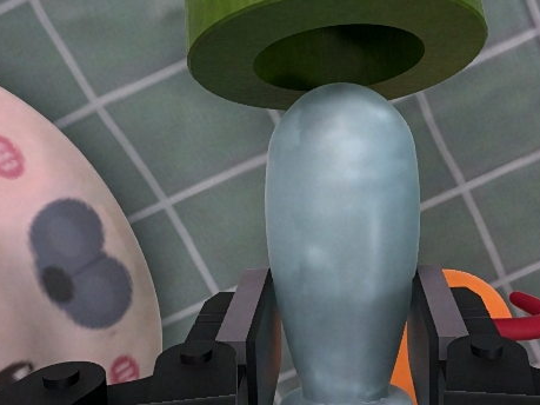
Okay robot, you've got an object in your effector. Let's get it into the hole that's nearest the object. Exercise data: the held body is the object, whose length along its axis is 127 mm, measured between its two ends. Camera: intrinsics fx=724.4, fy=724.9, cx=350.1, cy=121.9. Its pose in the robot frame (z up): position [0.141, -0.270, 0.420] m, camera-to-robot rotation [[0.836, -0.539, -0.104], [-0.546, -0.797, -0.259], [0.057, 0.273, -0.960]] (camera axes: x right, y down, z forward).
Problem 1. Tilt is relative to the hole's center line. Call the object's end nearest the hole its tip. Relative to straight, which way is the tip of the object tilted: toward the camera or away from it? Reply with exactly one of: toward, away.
toward
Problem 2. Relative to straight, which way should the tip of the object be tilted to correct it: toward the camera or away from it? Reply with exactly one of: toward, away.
away
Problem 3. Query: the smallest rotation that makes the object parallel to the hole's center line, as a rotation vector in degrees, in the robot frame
[-9, 8, 5]
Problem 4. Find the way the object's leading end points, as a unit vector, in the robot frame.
[0.51, 0.77, -0.37]
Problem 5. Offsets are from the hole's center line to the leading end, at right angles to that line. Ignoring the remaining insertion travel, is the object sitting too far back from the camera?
Yes.
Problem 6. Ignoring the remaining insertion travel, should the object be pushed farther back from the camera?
No.
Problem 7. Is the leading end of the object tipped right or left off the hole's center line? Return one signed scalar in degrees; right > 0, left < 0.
6
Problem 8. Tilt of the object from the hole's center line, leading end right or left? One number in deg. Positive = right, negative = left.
6
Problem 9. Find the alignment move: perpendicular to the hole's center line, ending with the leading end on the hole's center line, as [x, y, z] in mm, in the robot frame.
[0.7, 1.1, 1.8]
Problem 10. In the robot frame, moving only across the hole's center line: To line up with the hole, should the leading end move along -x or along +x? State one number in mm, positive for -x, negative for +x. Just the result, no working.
-0.7
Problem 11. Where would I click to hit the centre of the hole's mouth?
(339, 61)
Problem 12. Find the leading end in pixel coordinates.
(341, 83)
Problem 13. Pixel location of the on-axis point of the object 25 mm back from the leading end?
(342, 203)
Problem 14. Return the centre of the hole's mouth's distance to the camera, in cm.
15.1 cm
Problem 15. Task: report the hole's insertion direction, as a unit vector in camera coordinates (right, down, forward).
[-0.11, -0.94, 0.31]
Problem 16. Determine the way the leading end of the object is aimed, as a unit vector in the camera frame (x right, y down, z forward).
[-0.02, -0.99, 0.10]
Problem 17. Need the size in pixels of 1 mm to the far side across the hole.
1.9
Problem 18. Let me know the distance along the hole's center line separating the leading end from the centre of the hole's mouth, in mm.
4.1 mm
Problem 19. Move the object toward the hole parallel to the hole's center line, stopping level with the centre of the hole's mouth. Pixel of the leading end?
(339, 65)
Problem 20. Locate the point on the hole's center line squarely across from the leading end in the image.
(341, 79)
